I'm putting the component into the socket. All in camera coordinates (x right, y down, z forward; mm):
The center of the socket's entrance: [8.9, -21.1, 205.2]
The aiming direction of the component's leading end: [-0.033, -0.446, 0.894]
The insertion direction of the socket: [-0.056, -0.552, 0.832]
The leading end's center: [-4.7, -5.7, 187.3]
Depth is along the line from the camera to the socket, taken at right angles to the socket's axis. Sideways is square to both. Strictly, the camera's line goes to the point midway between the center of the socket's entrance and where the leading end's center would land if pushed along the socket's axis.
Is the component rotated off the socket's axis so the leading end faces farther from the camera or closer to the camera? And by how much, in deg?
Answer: 7.2 deg farther
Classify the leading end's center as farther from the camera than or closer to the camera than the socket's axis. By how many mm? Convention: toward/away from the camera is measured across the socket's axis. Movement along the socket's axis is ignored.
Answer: 1.1 mm farther
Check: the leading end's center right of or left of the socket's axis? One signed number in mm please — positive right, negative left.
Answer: -15.2
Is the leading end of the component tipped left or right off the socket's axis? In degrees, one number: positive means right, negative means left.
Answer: 0.4
